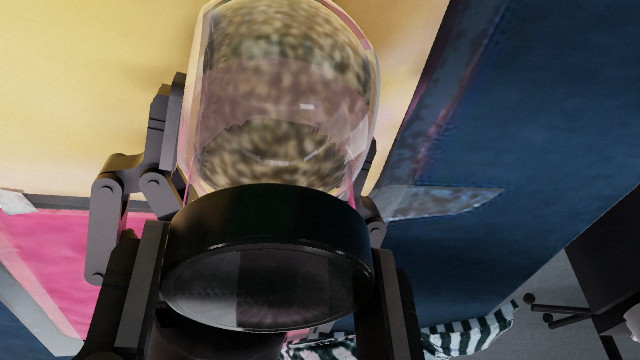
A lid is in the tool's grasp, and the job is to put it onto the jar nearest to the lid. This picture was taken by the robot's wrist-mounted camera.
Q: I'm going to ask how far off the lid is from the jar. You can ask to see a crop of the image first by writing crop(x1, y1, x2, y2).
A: crop(140, 40, 460, 360)
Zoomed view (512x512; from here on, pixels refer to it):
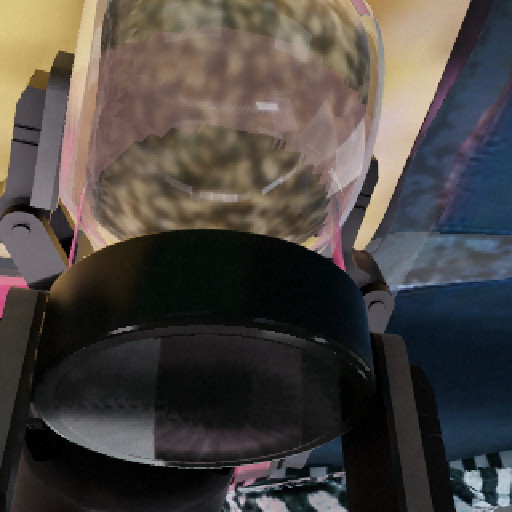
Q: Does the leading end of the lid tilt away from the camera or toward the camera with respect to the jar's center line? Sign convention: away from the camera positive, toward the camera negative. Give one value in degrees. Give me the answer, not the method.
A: 1
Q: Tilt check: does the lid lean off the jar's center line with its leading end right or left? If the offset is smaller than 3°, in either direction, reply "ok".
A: ok
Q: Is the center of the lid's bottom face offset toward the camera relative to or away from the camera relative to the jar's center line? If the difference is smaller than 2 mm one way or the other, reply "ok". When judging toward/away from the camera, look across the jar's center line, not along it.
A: Toward
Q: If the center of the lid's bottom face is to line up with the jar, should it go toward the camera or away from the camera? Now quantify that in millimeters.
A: Away, 3.3 mm
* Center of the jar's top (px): [210, 244]
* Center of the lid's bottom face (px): [208, 325]
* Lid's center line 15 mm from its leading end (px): [207, 392]
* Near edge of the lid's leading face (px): [212, 226]
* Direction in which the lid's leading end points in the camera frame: [-0.05, -0.78, 0.63]
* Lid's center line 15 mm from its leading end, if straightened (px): [206, 393]
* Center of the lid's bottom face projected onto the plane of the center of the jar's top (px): [212, 236]
